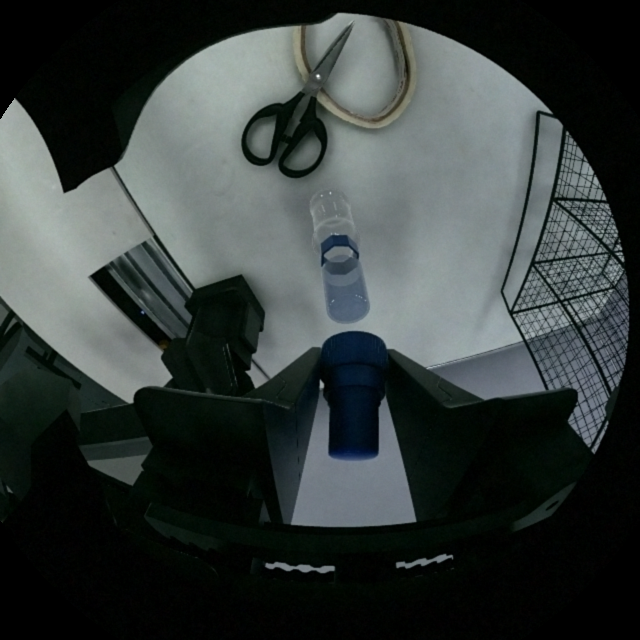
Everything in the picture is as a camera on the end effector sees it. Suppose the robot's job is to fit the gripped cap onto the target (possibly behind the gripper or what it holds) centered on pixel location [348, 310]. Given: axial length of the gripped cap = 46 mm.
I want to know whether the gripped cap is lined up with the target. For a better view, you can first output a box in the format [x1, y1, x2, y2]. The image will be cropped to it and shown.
[240, 260, 480, 500]
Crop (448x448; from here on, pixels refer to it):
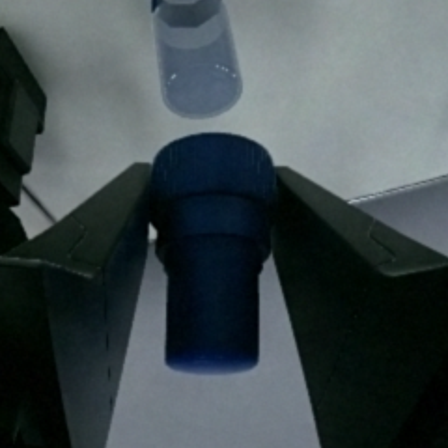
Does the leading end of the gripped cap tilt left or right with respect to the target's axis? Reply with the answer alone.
Right
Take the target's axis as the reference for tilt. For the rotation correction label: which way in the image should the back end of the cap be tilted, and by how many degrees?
Right, 6.4°
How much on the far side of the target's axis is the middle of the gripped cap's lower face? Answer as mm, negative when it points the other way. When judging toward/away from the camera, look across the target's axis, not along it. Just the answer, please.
4.4
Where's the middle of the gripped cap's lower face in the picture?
(212, 168)
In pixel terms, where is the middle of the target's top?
(202, 93)
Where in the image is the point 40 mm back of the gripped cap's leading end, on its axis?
(212, 342)
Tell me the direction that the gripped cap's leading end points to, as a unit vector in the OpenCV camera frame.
[0.07, -0.76, 0.65]
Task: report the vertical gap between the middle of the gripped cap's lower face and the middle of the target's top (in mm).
19.3 mm
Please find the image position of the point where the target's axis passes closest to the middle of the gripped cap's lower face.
(212, 157)
